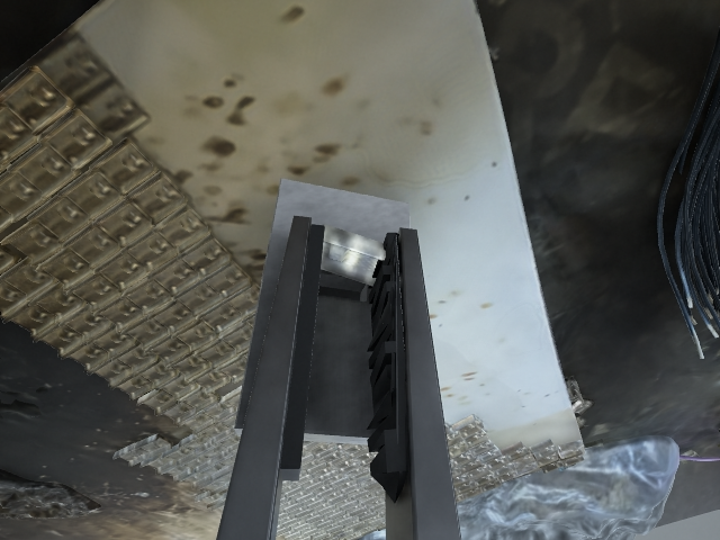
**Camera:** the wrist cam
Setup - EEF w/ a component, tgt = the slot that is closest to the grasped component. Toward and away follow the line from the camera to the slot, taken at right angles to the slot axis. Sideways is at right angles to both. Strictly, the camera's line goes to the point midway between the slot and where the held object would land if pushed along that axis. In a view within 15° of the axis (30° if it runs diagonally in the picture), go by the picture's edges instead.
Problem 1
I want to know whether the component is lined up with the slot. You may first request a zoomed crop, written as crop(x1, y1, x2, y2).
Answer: crop(270, 220, 400, 350)
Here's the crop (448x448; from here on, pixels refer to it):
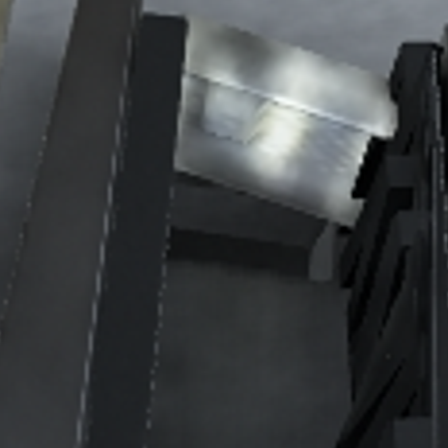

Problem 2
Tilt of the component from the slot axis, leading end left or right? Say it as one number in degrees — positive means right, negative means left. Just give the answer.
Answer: +7

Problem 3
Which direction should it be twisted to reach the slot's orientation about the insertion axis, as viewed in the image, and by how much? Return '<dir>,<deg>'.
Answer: counterclockwise,15

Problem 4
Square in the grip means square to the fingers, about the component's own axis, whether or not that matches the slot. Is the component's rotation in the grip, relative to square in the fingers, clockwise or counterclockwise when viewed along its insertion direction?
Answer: Clockwise

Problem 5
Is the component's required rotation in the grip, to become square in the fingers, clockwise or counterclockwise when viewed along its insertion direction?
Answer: Counterclockwise

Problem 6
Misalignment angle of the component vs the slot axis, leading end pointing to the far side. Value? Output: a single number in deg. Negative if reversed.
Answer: -3

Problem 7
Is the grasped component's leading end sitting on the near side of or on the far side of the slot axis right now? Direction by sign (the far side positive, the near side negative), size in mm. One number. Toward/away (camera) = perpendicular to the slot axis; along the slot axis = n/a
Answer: +2.0

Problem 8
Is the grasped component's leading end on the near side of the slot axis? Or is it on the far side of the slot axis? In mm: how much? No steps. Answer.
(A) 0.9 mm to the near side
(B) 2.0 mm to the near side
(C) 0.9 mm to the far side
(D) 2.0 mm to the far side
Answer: D

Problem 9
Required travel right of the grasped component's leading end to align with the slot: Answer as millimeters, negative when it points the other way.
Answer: -1.2
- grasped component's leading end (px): [263, 176]
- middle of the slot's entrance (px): [222, 228]
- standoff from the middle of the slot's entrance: 6.5 mm
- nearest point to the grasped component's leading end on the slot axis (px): [238, 191]
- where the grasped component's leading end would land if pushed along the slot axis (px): [246, 214]
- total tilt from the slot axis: 8°
